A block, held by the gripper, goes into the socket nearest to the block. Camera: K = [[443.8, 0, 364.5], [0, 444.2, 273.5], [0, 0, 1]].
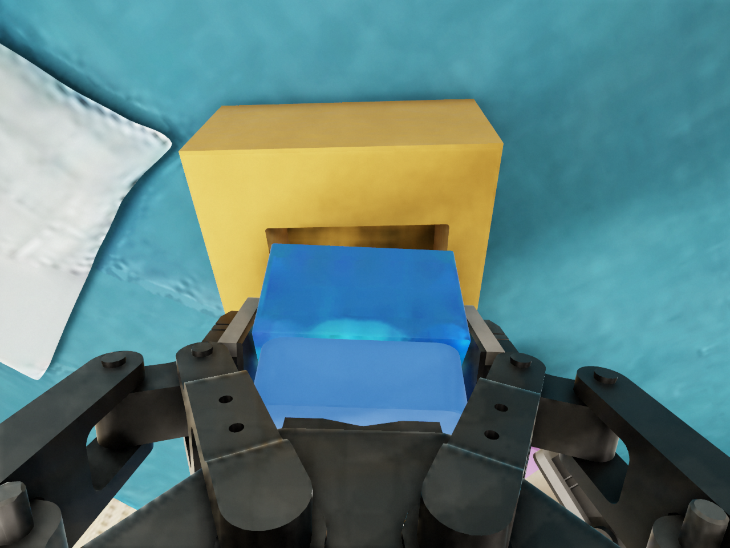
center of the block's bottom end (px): (359, 306)
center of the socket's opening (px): (360, 298)
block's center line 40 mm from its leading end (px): (357, 400)
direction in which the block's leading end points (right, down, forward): [0.01, -0.72, 0.70]
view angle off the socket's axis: 39°
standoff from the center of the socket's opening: 6.4 mm
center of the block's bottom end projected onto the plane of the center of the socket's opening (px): (360, 296)
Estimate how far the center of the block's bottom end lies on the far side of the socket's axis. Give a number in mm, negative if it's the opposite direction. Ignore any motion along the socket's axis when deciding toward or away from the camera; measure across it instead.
-1.0
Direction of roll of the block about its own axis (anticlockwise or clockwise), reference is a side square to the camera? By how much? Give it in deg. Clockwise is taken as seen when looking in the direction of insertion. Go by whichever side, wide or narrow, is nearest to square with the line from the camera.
clockwise, 1°
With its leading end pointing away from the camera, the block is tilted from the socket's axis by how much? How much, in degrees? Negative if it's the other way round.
-10
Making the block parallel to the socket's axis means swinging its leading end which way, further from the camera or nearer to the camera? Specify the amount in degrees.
further, 10°
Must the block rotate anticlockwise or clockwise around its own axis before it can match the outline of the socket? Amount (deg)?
anticlockwise, 5°
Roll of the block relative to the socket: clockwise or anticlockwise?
clockwise
